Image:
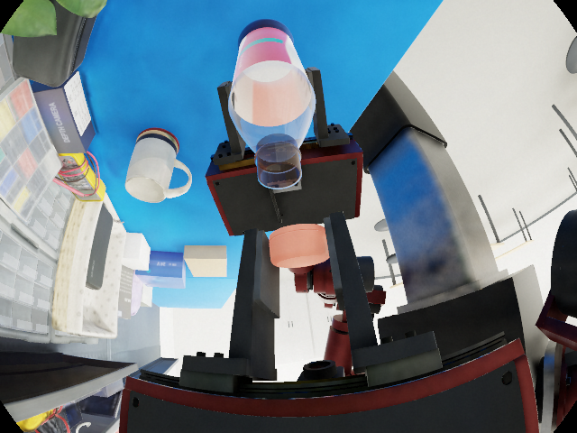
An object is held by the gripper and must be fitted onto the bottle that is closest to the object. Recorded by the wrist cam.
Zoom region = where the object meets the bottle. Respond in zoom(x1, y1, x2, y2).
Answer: zoom(220, 160, 360, 300)
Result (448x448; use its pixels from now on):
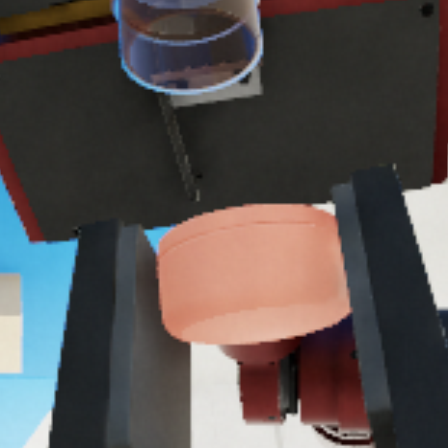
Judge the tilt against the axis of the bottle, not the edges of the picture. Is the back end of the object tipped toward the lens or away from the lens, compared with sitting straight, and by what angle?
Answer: Away from the lens, 4°
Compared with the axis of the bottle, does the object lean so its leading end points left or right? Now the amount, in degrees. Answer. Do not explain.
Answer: Right, 1°
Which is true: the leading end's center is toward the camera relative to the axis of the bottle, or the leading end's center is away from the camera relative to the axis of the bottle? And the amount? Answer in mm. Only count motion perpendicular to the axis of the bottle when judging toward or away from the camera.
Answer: Away, 4.3 mm
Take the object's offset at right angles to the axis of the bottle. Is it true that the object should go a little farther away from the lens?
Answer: No
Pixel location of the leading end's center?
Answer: (249, 236)
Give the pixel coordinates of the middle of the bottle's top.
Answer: (192, 54)
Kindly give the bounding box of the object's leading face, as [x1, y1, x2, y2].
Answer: [157, 200, 340, 265]
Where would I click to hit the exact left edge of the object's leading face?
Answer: (157, 247)
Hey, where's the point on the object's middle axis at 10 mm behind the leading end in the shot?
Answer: (257, 296)
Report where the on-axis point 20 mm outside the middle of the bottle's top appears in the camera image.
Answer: (204, 150)
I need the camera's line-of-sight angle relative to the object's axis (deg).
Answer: 71°
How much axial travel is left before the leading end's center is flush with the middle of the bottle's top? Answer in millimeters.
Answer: 34.5 mm
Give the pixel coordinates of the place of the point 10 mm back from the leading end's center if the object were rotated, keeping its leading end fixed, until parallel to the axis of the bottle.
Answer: (257, 295)
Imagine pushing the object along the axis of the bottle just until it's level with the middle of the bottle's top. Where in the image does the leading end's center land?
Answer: (224, 63)
